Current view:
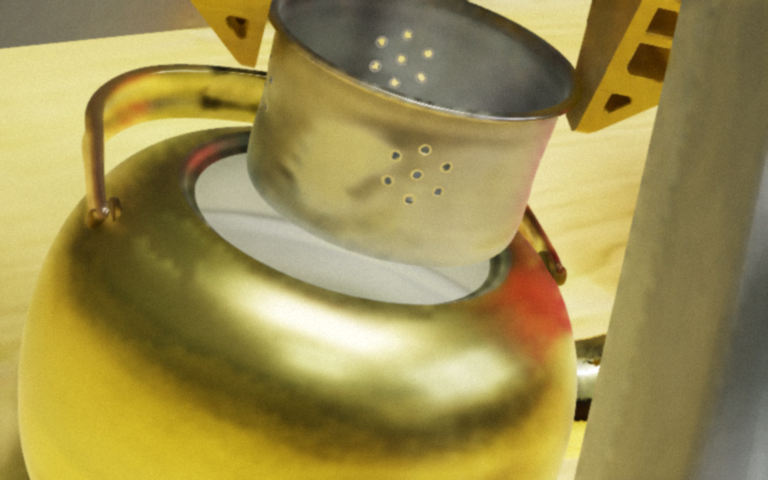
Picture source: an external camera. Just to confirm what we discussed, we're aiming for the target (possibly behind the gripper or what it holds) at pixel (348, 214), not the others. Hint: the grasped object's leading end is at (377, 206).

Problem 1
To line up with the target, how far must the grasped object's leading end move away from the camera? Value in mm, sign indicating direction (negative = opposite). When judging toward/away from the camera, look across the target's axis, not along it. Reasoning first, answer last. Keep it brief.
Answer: Leading end at (377, 206), target at (348, 214)
Gap along the axis ≈ 1.7 mm
Pushed straight in, it lands at (375, 212)
Its miss has a component of 9.2 px away from the camera
Scale that way ≈ 1.84 px/mm
Offset = 9.2 / 1.84 = 5.0 mm
So: -5.0
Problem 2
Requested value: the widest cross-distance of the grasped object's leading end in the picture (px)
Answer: 259
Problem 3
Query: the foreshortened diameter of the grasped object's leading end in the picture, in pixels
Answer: 109
